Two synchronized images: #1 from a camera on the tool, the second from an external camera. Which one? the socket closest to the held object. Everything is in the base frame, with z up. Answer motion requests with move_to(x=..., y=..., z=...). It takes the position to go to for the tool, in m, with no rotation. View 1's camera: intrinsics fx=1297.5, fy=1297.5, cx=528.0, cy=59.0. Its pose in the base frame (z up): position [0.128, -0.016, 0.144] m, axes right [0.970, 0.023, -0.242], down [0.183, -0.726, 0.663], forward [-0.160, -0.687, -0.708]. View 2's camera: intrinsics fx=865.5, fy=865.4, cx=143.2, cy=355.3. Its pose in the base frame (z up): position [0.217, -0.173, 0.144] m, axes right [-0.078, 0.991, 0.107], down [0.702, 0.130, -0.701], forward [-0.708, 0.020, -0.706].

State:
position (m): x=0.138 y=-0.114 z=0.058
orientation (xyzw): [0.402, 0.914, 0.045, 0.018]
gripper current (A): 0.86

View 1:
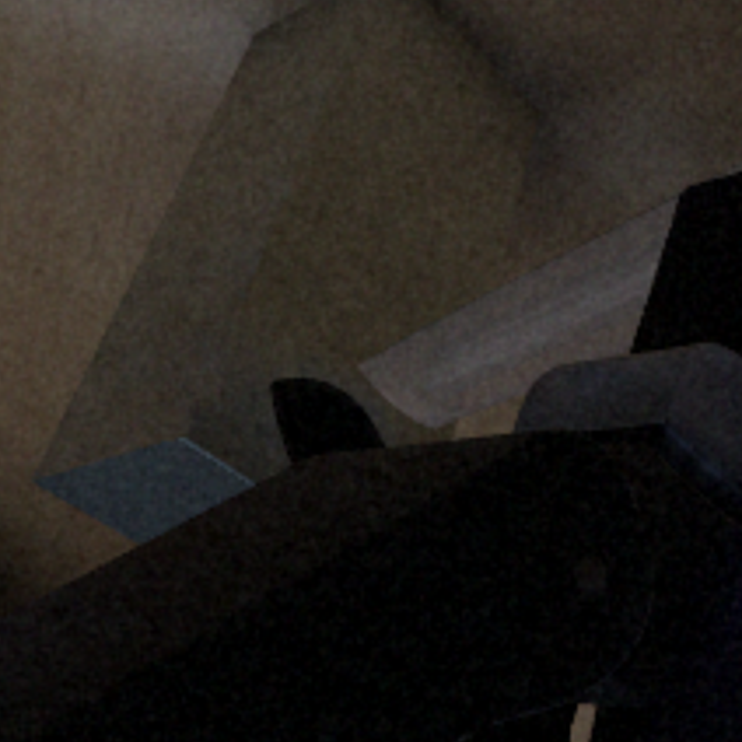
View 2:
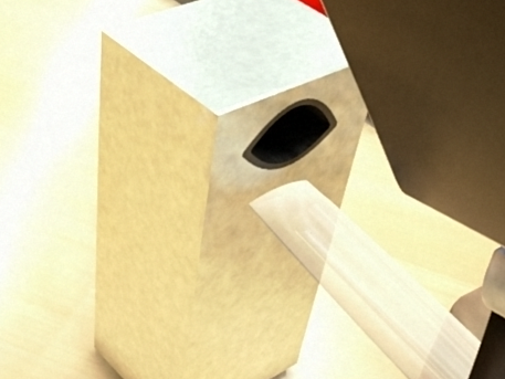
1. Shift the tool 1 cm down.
move_to(x=0.138, y=-0.114, z=0.048)
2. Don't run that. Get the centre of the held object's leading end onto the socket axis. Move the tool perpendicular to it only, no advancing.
move_to(x=0.136, y=-0.111, z=0.066)
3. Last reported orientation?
[0.402, 0.914, 0.045, 0.018]
